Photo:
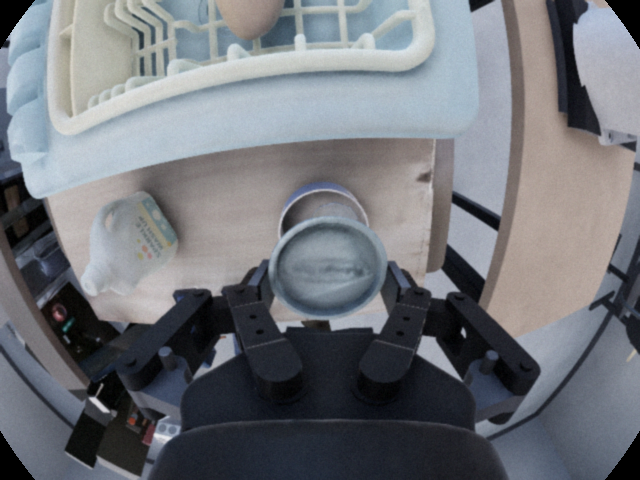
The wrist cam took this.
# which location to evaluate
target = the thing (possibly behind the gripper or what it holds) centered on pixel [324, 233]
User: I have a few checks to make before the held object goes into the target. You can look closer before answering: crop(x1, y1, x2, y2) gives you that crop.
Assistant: crop(230, 130, 430, 330)
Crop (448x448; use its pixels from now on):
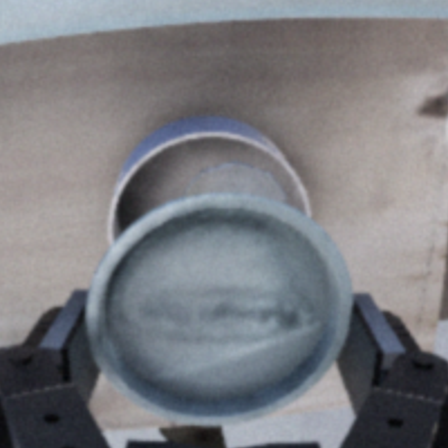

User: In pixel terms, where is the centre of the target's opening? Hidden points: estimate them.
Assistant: [211, 232]

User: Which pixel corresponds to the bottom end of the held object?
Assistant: [218, 306]

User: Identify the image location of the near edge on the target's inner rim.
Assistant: [193, 137]

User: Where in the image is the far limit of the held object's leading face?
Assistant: [234, 392]

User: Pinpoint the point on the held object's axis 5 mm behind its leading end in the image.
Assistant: [220, 316]

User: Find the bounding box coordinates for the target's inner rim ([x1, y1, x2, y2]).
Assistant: [113, 137, 307, 315]

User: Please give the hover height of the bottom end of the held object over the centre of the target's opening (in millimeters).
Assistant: 34.3 mm

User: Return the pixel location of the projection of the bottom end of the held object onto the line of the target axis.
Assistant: [221, 287]

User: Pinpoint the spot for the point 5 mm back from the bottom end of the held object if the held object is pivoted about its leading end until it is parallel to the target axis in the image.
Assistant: [220, 317]

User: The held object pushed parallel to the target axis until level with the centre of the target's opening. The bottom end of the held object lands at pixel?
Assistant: [208, 249]

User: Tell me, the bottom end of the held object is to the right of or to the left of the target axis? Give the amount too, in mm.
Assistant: left, 1.6 mm

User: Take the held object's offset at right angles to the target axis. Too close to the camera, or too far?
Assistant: Too far.

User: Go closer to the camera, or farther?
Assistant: Closer.

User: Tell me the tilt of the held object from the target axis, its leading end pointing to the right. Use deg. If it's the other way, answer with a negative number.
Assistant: -1
